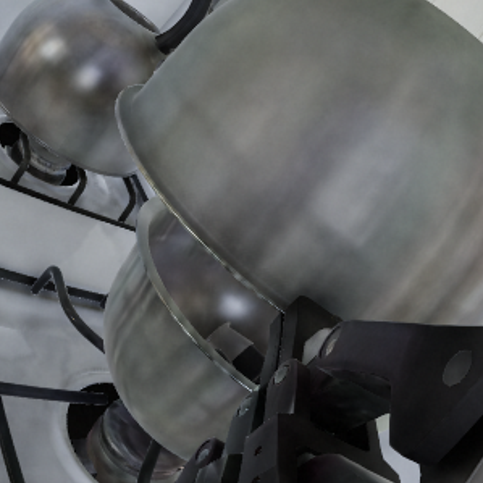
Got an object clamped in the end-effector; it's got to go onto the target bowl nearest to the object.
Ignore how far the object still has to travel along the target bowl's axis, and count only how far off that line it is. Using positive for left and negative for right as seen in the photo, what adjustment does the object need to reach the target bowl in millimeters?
-19.8 mm

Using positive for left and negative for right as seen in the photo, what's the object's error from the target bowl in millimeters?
+19.8 mm

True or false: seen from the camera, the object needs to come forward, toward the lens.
False

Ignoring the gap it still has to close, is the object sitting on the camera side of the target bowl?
Yes
